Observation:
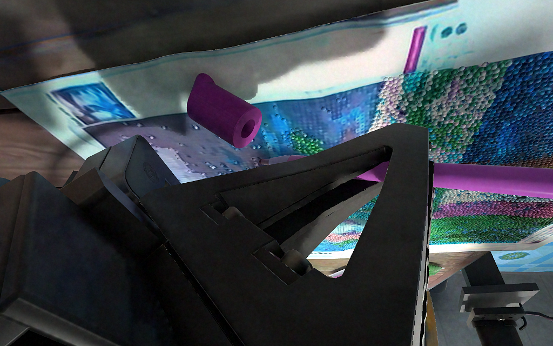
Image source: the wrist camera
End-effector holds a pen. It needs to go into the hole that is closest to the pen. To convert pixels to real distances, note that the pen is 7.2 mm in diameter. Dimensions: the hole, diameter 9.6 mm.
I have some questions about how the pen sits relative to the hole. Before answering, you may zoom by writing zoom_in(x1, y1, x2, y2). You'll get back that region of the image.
zoom_in(220, 110, 320, 210)
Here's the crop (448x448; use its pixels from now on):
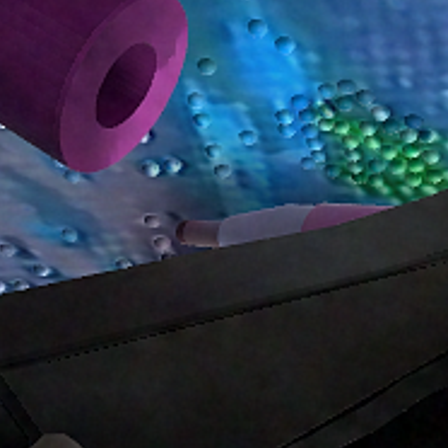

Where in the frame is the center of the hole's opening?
x=126, y=85

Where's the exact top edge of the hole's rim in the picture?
x=151, y=44

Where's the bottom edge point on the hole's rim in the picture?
x=101, y=126

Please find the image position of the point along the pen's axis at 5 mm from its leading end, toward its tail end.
x=221, y=234

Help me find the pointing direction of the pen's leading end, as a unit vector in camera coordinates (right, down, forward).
[-0.80, -0.08, 0.59]

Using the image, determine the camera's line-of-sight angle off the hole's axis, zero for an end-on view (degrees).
62

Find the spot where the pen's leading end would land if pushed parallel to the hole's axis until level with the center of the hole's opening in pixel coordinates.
x=86, y=170

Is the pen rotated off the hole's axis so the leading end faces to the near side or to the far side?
far side

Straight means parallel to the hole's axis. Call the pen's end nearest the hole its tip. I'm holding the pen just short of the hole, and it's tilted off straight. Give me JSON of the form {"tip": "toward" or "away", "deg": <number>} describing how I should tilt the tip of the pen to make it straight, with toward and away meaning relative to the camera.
{"tip": "toward", "deg": 21}

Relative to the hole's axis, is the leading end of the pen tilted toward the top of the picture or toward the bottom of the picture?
down

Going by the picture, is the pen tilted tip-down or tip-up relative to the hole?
tip-down

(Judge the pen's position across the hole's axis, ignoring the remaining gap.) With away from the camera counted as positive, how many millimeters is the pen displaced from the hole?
2 mm

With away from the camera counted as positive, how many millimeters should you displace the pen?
-2 mm
